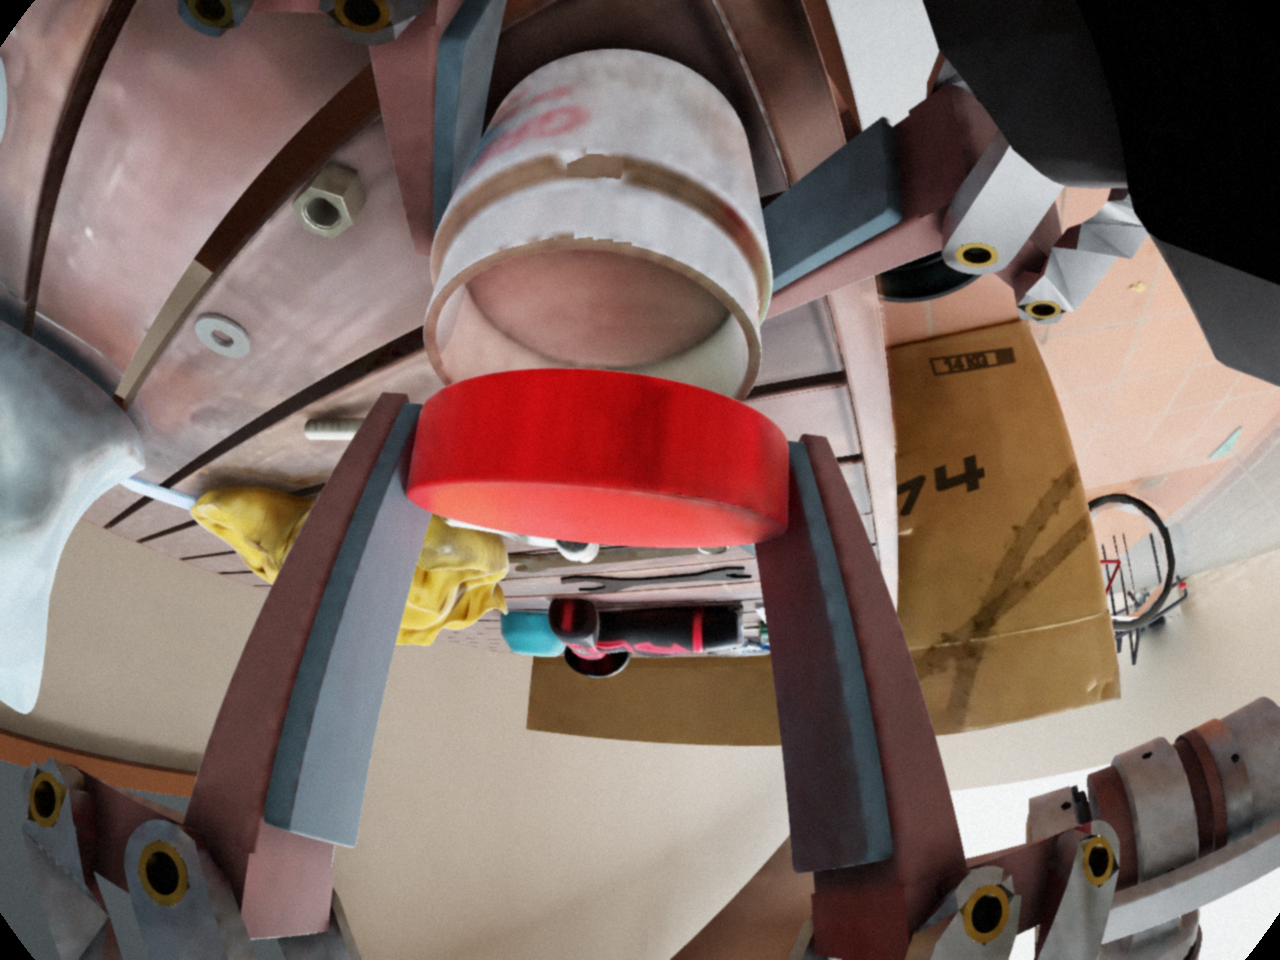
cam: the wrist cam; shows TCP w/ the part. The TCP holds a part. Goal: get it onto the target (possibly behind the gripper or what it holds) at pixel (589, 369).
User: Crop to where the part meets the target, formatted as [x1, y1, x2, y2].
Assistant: [190, 10, 900, 720]
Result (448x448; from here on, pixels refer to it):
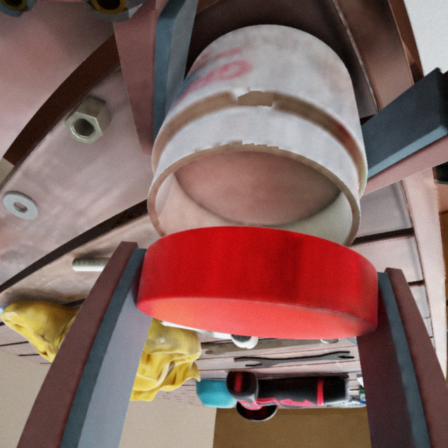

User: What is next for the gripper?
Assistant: Swing the part's back end 11° toward the camera, pivoting on its leading end. Shift the part 3.1 mm left and 7.3 mm toward the camera. Then guide it straight on.
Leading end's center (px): (260, 274)
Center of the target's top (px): (252, 226)
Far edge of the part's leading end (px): (257, 298)
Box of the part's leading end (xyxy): [145, 225, 377, 300]
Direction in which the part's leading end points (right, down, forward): [0.07, -0.97, 0.23]
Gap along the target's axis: 8.6 mm
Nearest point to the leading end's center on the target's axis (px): (248, 258)
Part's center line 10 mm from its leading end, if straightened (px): (257, 312)
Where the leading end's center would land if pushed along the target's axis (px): (263, 244)
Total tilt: 11°
